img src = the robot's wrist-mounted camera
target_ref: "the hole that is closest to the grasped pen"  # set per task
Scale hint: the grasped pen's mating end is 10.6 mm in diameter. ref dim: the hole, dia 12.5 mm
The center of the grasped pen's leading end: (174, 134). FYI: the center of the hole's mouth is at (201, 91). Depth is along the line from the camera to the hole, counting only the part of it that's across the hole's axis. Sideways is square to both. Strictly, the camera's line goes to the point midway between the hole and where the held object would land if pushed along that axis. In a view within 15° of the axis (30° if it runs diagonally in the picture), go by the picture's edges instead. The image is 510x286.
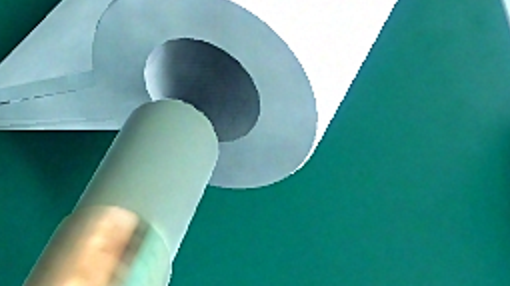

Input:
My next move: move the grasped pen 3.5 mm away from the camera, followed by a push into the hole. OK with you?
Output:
Not yet. That move goes the wrong way. Tilt the grasped pen's back end 5° left and 9° away from the camera, pivoting on its leading end. Shift the grasped pen 3.5 mm toward the camera. Then push it straight in.
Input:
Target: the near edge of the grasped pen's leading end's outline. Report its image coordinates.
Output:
(197, 101)
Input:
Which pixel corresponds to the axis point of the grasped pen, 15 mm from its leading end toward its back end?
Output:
(124, 232)
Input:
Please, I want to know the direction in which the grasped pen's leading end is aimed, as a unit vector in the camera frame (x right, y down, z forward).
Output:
[0.19, -0.42, 0.89]
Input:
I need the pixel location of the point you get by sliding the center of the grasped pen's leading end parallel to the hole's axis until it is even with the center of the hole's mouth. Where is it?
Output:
(190, 112)
